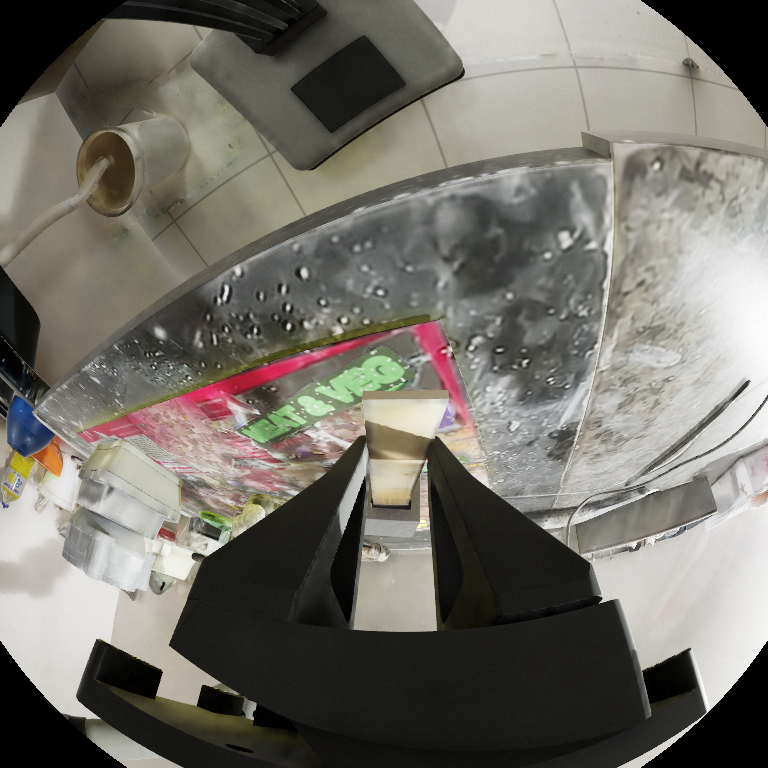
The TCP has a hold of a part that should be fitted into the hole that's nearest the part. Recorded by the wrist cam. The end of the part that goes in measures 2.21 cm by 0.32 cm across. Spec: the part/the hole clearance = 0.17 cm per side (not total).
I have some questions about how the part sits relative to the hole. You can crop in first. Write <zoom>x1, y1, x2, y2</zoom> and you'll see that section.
<zoom>330, 420, 430, 520</zoom>
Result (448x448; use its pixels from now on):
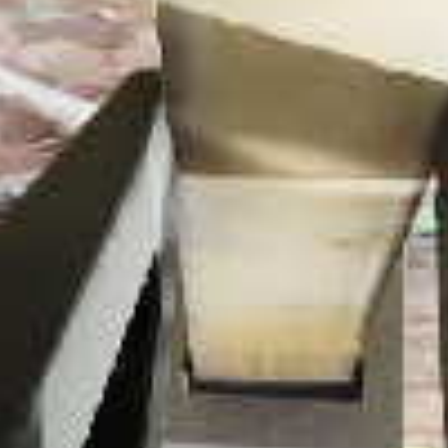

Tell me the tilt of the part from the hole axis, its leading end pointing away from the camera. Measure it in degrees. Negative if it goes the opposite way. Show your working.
Leading end at (271, 370)
50 mm back along its center line: (283, 274)
If it were straight, that would be at (293, 229)
The difference has a component of 45.0 px toward the camera
At about 8.4 px/mm, that's 45.0 / 8.4 = 5.4 mm
Its tail end leans asin(5.4 / 50) = 6° that way, so its leading end points away from the camera
Answer: 6

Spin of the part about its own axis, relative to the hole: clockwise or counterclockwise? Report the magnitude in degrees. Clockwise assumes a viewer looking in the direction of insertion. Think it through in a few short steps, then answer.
Across its leading end, its midline runs from (193, 368) to (349, 370)
Matched to the hole, that would run from (193, 365) to (349, 374)
So it's rolled about 3° counterclockwise
Answer: Counterclockwise, 3 deg
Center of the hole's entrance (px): (273, 375)
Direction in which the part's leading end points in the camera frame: [0.00, 0.55, 0.84]
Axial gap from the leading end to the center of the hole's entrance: 2.5 mm
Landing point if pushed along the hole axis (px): (270, 375)
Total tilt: 6 deg
